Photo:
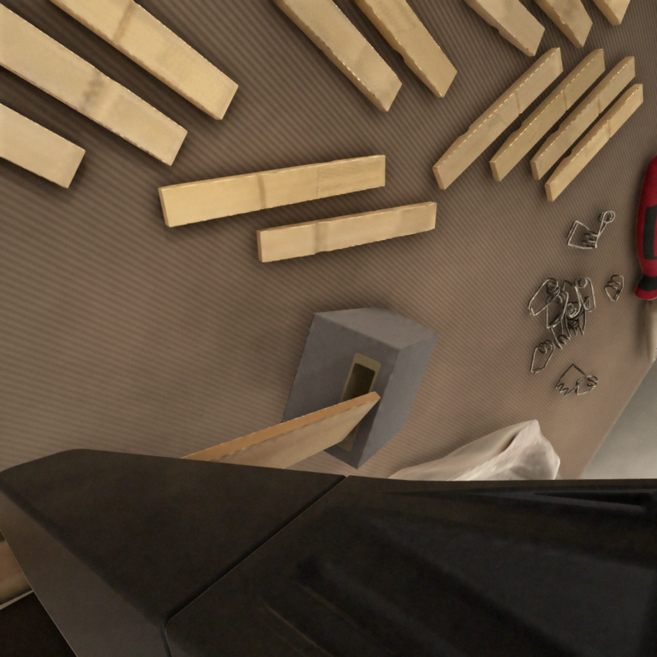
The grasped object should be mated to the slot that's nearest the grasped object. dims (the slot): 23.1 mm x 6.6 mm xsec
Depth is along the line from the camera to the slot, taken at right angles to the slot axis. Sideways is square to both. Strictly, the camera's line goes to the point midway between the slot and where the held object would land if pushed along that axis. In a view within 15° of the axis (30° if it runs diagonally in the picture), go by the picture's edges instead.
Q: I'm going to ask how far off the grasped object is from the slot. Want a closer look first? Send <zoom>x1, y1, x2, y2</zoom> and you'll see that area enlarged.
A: <zoom>190, 310, 420, 540</zoom>
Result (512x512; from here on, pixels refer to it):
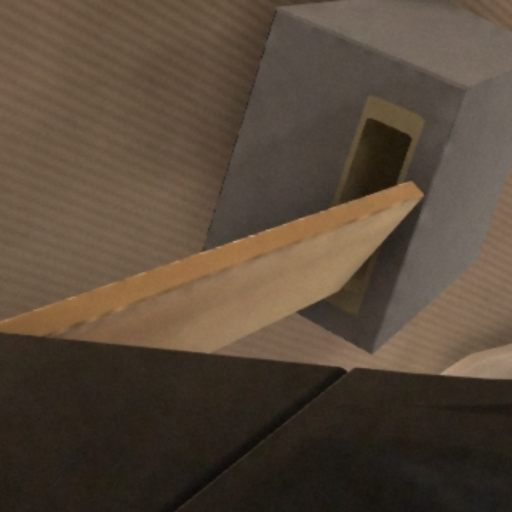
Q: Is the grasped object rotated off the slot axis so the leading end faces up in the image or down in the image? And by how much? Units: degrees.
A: Down, 4.9°
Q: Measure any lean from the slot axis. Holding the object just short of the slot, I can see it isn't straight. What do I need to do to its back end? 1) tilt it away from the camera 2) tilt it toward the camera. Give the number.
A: 2
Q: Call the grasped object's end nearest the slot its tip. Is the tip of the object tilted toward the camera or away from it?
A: toward
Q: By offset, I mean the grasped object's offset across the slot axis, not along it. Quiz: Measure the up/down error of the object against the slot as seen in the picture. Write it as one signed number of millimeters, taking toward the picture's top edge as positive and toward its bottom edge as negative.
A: -4.1 mm
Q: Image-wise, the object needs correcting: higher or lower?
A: Higher
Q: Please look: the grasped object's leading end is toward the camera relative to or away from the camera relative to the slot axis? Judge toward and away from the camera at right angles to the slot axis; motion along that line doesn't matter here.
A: Toward
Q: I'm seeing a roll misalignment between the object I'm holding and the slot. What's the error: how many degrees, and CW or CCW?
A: 21.3° CW
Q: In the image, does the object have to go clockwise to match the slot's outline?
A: No.
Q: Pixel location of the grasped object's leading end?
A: (373, 237)
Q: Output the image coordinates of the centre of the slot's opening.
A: (362, 206)
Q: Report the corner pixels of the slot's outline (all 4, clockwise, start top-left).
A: (367, 116), (412, 136), (357, 295), (315, 272)
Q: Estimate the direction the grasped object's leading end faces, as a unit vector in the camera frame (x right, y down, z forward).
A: [0.53, -0.04, 0.84]
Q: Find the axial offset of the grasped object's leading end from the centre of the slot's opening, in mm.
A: 3.5 mm
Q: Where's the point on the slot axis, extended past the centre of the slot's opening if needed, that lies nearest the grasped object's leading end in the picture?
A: (351, 212)
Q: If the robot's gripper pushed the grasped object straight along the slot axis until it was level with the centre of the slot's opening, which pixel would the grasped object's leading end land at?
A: (383, 230)
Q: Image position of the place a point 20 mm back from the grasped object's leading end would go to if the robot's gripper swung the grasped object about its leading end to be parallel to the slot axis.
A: (302, 282)
